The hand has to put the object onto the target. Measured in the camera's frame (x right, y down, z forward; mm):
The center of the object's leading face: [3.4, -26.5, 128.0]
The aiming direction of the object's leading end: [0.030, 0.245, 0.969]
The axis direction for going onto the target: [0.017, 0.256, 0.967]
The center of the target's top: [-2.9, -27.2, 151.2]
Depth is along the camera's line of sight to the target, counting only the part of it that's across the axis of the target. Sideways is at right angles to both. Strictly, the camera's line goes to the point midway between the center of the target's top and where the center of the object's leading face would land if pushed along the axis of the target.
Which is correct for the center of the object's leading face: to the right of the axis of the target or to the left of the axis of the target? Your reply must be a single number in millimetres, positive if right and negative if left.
6.5
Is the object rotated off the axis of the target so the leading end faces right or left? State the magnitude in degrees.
0.8° right
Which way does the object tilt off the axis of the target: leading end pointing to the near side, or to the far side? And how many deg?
0.6° to the far side
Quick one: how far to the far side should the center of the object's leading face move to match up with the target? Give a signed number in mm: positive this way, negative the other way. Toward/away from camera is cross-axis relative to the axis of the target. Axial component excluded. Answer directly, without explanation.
6.8
